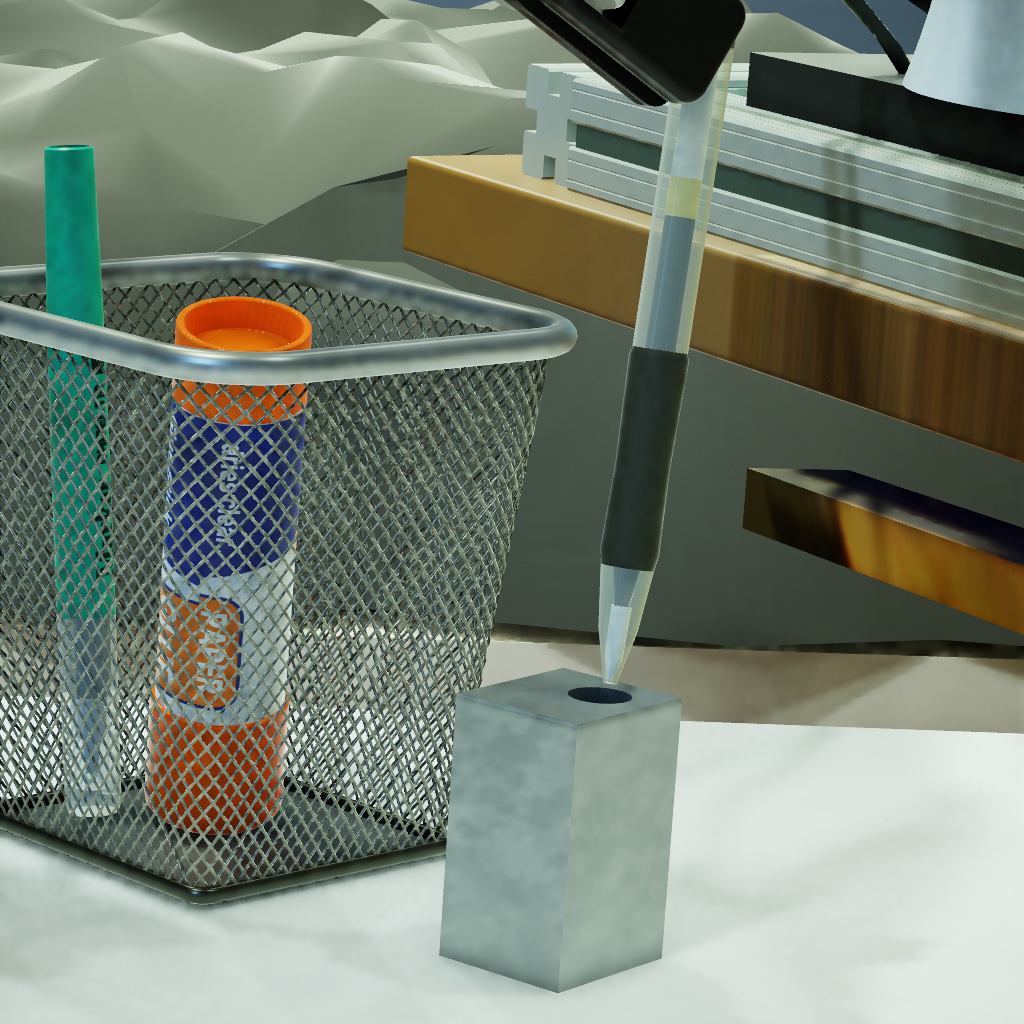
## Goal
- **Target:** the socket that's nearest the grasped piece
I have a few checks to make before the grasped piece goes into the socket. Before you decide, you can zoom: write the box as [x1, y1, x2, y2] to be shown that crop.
[440, 400, 750, 710]
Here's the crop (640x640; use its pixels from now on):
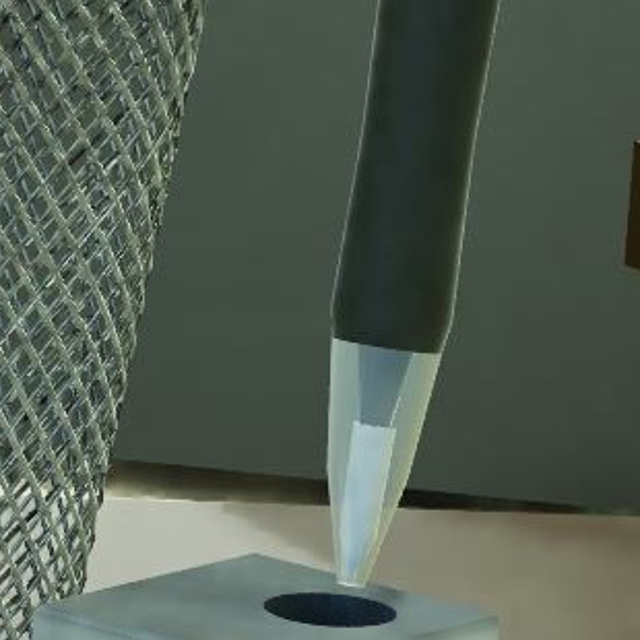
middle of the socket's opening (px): [330, 609]
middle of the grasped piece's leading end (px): [350, 584]
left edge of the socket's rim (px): [262, 604]
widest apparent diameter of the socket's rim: 135 px
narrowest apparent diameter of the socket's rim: 33 px
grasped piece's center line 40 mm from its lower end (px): [418, 137]
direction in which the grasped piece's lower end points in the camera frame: [-0.15, 0.99, 0.05]
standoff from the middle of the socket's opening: 2.0 mm
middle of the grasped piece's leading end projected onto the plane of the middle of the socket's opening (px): [348, 606]

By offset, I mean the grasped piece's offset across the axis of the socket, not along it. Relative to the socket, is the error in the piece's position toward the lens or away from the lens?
Away from the lens

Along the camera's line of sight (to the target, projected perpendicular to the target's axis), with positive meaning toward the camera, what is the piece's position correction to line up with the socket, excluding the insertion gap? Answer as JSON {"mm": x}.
{"mm": 1.8}

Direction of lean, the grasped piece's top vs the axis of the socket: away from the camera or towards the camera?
away

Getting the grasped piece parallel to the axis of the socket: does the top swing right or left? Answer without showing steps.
left

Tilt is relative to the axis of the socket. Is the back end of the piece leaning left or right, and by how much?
Right, 4°
